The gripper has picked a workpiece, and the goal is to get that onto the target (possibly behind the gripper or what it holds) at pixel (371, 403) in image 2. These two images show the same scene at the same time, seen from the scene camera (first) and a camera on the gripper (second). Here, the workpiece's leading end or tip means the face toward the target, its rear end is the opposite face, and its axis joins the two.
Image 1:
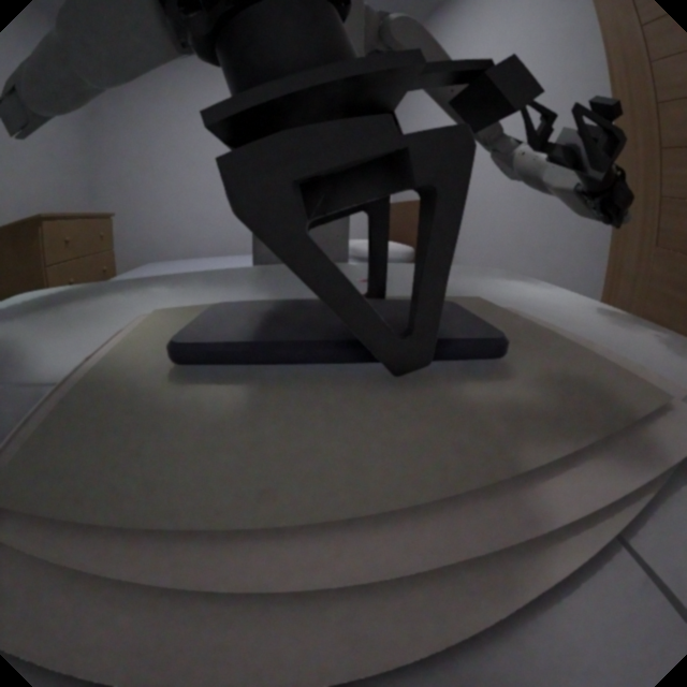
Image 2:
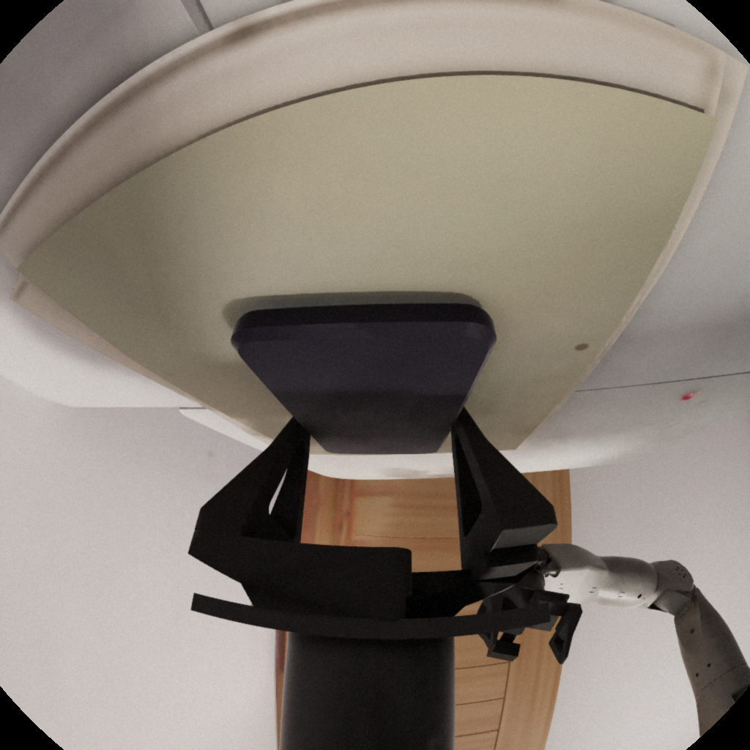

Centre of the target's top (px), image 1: (367, 343)
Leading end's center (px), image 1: (339, 334)
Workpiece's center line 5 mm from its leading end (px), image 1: (339, 324)
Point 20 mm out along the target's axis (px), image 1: (369, 300)
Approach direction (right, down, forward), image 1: [-0.03, 0.93, 0.36]
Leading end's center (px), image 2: (374, 401)
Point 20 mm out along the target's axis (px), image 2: (369, 446)
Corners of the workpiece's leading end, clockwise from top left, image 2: (227, 308), (498, 300), (438, 439), (326, 439)
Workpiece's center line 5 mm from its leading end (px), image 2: (374, 412)
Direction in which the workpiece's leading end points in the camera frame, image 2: [0.02, -0.91, 0.42]
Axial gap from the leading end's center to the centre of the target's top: 3.3 mm
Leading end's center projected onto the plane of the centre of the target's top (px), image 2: (375, 393)
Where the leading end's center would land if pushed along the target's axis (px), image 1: (338, 341)
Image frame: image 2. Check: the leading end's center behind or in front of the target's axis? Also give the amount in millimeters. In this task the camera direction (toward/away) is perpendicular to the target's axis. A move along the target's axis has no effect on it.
12.7 mm in front
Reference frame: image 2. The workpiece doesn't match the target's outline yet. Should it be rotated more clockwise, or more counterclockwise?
It should be rotated more counterclockwise.
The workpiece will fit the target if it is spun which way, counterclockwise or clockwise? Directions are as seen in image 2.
counterclockwise
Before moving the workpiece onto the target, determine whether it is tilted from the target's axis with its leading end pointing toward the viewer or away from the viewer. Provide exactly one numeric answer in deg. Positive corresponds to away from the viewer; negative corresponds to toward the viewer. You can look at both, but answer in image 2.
1
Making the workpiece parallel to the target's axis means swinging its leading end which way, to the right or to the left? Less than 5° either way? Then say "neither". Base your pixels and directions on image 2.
neither
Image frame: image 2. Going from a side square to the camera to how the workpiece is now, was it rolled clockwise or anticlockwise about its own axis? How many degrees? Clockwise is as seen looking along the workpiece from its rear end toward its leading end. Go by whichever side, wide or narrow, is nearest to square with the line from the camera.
4° anticlockwise
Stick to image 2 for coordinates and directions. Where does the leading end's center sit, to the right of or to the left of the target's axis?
Right
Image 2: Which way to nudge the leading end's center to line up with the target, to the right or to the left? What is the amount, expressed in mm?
1.7 mm left
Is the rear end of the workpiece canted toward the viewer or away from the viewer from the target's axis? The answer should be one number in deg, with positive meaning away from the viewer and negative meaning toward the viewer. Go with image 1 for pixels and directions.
1
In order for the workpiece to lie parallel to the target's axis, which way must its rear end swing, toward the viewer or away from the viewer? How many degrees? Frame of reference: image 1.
1° toward
